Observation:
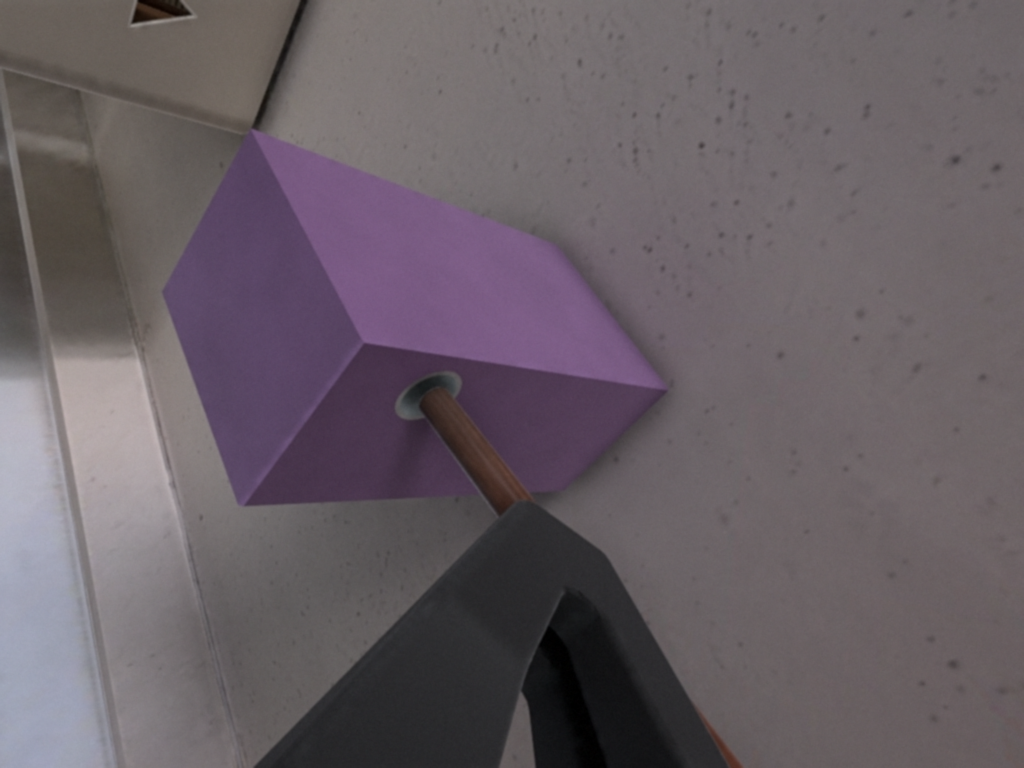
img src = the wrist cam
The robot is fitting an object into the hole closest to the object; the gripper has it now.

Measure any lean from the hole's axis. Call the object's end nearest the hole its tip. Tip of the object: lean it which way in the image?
Right
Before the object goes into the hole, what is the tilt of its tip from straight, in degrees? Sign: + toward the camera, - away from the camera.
+9°
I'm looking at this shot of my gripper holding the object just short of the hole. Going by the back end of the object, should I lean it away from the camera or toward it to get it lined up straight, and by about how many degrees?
Toward the camera, 9°
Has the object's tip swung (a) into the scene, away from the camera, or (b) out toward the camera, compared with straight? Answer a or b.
b
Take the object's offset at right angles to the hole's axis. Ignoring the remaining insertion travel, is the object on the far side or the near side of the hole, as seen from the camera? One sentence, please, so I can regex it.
It is on the near side.
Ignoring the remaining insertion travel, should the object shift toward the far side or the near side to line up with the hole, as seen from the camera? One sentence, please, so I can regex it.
It should shift toward the far side.
